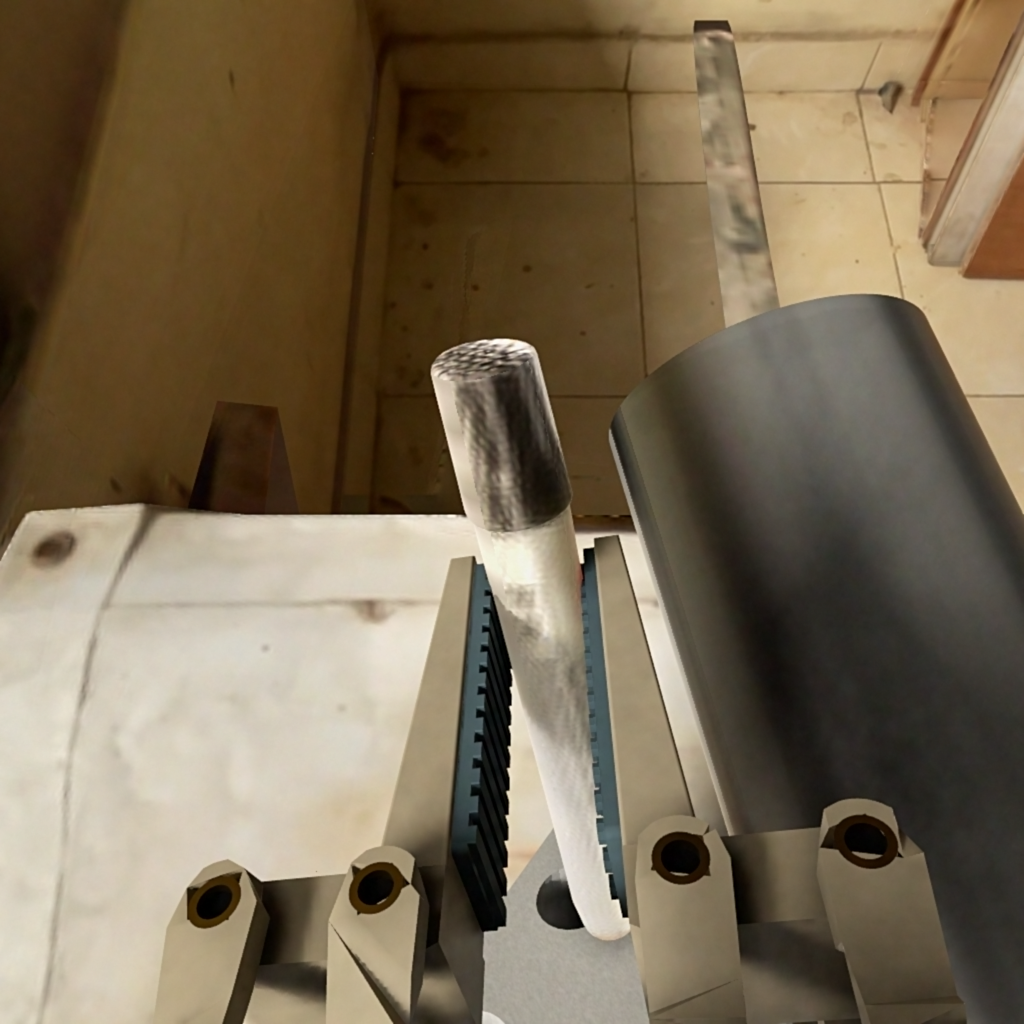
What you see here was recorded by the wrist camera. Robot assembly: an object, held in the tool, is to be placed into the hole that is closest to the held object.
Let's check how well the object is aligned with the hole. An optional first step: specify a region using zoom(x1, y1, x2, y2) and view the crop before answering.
zoom(360, 604, 780, 1024)
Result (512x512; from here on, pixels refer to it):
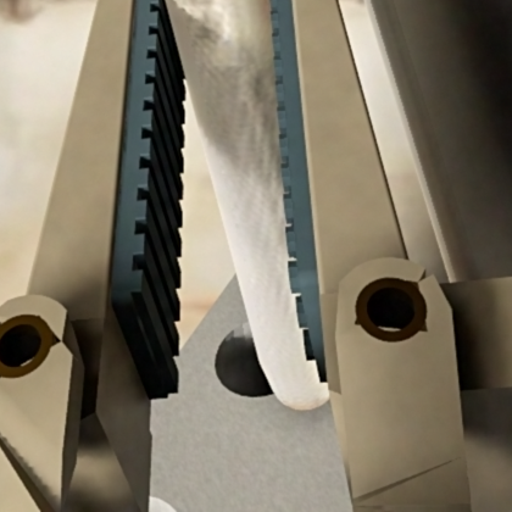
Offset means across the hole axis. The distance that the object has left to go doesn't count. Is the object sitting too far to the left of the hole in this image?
No
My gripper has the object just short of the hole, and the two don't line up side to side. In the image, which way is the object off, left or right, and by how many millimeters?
Right, 8.1 mm
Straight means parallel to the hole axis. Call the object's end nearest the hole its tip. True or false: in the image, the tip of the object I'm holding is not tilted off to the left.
True
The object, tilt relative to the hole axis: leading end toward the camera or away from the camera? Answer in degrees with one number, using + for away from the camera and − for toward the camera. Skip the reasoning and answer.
9
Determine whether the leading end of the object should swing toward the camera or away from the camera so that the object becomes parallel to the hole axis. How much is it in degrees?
toward, 9 deg
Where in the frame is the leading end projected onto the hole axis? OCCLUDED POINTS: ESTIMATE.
(255,343)
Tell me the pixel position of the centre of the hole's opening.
(257,357)
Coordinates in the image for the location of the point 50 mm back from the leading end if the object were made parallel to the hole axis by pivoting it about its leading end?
(270,166)
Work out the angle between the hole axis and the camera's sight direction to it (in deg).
42 deg
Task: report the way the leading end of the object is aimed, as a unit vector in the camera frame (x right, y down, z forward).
[0.19, 0.82, 0.54]
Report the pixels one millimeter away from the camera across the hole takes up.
4.1
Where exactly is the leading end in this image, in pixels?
(304,378)
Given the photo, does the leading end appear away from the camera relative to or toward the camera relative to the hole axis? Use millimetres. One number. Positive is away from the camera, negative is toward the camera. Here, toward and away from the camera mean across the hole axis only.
-10.1
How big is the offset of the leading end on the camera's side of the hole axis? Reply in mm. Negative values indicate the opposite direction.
10.1
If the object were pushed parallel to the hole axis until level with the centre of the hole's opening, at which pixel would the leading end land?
(306,393)
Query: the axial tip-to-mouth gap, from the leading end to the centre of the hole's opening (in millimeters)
3.8 mm
